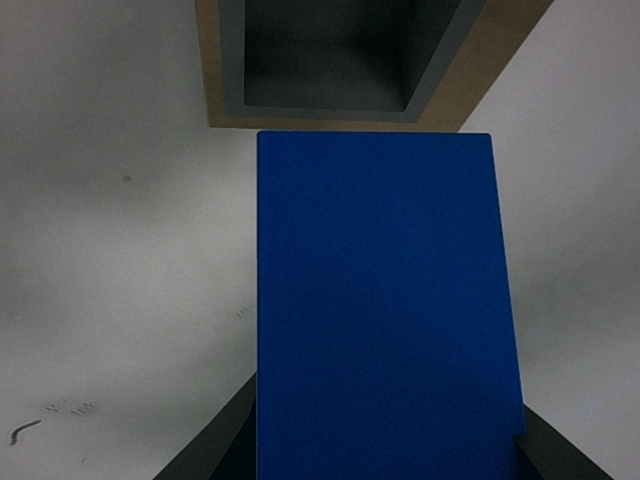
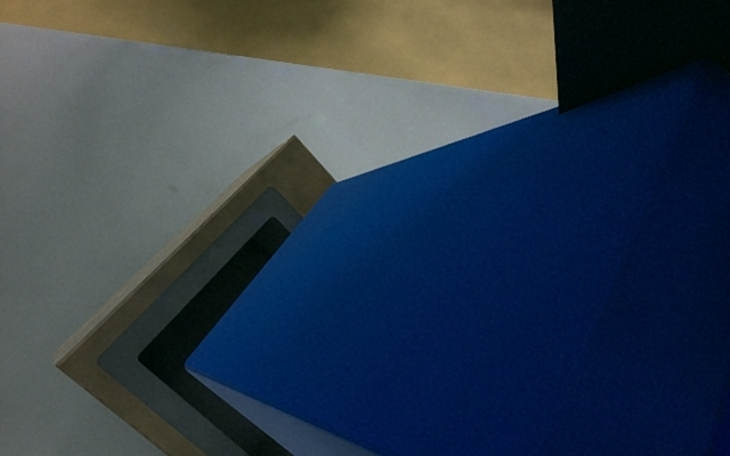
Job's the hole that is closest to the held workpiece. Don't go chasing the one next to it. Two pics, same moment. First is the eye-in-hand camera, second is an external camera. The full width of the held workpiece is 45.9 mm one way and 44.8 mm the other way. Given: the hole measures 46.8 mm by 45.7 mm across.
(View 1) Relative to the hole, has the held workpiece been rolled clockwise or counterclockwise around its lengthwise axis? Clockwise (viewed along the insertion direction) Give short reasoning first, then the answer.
Across its leading end, its midline runs from (258, 175) to (454, 176)
Matched to the hole, that would run from (258, 174) to (453, 178)
So it's rolled about 3° counterclockwise
Final answer: counterclockwise
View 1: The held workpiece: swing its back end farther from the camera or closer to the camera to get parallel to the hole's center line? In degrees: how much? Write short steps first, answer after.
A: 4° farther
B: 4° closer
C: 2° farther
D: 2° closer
If it were straight, the held workpiece would be seen about 65° from end-on
It's seen about 69° from end-on
Its back end leans 69 - 65 = 4° farther from the camera, so its leading end points closer to the camera
Final answer: B
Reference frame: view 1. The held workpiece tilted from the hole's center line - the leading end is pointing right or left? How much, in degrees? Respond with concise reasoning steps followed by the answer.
Leading end at (358, 176)
50 mm back along its center line: (369, 407)
If it were straight, that would be at (372, 406)
The difference has a component of 2.8 px left
At about 5.01 px/mm, that's 2.8 / 5.01 = 0.6 mm
Its back end leans asin(0.6 / 50) = 1° that way, so its leading end points right
Final answer: 1° right
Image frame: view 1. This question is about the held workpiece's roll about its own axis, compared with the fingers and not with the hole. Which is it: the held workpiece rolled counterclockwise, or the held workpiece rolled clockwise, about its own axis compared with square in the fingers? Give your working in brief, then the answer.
Across its leading end, its midline runs from (258, 175) to (454, 176)
Square in the fingers, that would run from (260, 182) to (458, 170)
So it's rolled about 11° clockwise
Final answer: clockwise
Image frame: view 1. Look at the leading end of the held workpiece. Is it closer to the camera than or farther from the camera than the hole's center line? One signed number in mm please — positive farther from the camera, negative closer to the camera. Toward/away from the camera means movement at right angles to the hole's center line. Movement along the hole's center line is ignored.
0.5
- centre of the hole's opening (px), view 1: (339, 57)
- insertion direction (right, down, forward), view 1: [-0.04, -0.95, 0.32]
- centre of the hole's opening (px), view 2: (278, 345)
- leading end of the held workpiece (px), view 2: (346, 341)
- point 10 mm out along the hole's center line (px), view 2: (294, 347)
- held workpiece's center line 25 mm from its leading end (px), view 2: (428, 353)
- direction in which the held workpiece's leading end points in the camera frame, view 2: [-0.55, 0.10, 0.83]
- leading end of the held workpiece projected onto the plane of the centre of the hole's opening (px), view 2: (285, 336)
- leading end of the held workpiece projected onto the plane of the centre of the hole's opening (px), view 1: (350, 57)
